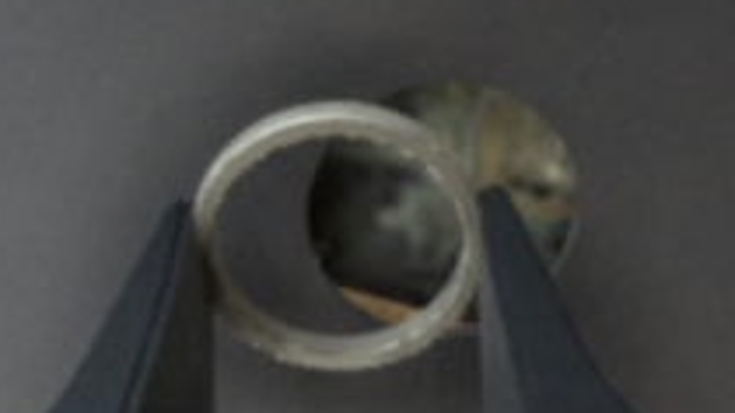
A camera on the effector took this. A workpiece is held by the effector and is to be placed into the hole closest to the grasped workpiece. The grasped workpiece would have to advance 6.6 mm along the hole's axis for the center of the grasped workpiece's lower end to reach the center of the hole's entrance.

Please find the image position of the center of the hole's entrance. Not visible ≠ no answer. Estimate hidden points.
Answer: [444, 215]

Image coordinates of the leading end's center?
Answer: [340, 235]

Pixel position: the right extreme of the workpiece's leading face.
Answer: [483, 208]

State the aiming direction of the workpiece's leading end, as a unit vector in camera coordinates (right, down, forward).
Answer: [-0.02, -0.50, 0.87]

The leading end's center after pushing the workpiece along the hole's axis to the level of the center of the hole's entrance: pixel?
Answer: [338, 213]

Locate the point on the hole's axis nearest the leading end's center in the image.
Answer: [452, 237]

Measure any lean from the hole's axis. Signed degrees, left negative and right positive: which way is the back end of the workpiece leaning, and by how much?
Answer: -6°

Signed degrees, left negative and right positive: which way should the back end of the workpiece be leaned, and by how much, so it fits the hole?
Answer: +6°

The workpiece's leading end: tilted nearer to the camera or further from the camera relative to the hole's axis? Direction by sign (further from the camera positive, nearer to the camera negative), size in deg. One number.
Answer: -7

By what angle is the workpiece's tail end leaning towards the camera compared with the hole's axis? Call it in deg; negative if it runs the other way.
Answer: -7

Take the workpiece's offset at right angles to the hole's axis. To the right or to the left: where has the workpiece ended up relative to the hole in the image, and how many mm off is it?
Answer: To the left, 11.4 mm

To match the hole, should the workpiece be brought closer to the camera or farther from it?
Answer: Farther

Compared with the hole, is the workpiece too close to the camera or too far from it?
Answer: Too close

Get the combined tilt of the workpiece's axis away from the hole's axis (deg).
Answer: 9
